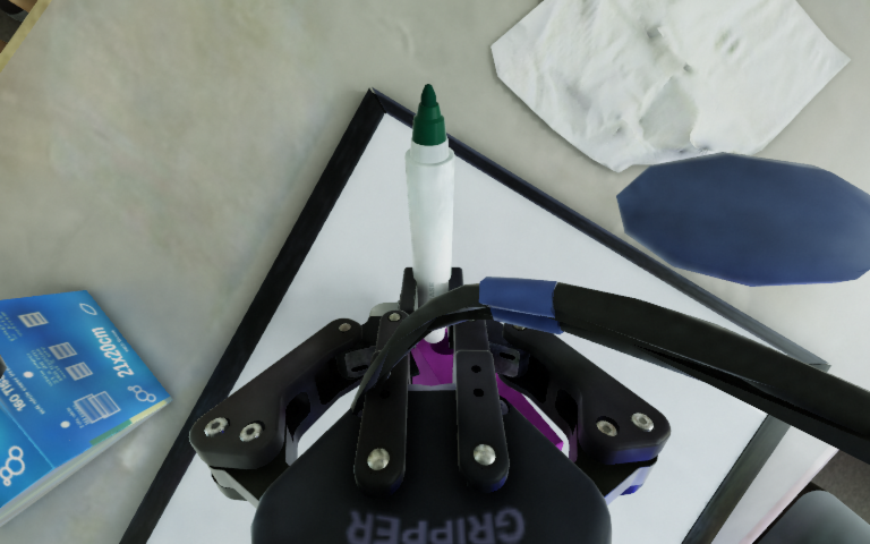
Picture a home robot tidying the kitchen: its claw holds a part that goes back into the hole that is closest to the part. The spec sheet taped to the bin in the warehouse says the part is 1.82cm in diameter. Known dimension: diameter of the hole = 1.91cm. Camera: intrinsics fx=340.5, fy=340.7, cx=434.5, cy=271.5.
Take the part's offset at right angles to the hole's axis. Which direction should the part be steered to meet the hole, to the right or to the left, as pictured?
It should be steered to the right.

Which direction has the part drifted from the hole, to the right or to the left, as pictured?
It has drifted to the left.

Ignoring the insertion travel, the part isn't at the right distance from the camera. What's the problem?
It's too far from the camera.

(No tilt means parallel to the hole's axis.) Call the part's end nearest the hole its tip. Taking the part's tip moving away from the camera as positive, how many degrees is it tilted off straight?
16.2°

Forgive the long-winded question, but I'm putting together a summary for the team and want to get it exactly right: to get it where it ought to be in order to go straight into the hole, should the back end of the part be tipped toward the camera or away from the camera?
Away
